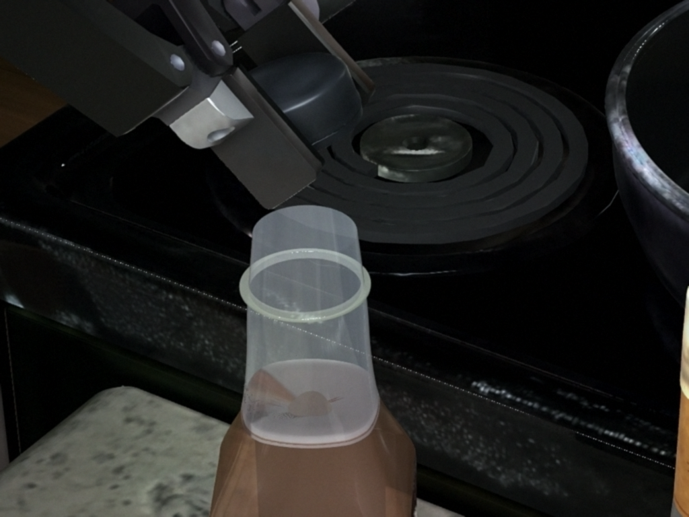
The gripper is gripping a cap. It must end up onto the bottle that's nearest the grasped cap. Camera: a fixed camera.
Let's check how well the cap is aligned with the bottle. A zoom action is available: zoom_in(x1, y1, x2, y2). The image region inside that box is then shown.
zoom_in(140, 50, 400, 310)
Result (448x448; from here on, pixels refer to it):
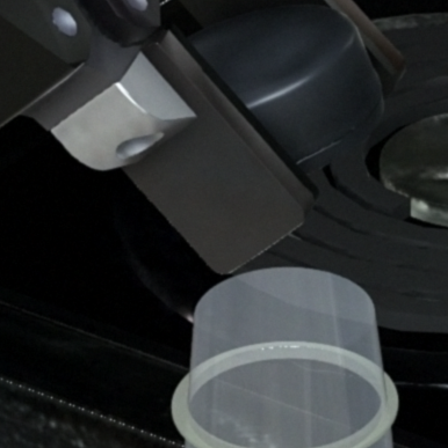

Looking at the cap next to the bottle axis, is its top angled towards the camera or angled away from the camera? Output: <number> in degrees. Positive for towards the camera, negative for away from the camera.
-7

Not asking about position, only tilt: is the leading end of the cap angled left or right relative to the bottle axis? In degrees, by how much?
16° right

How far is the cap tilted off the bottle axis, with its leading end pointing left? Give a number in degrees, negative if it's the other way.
-16

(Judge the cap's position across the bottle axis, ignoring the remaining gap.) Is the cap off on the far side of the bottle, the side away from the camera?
No

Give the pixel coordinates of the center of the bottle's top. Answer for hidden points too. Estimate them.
(284, 311)

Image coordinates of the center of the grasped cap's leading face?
(270, 140)

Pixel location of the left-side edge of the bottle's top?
(192, 314)

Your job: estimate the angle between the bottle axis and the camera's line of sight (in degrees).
58

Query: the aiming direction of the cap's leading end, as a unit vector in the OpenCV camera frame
[0.30, 0.85, 0.43]

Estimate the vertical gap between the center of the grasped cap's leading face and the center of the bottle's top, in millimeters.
35

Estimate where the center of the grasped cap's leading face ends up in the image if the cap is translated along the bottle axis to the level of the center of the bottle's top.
(276, 320)

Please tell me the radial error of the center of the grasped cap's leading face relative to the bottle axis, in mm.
3
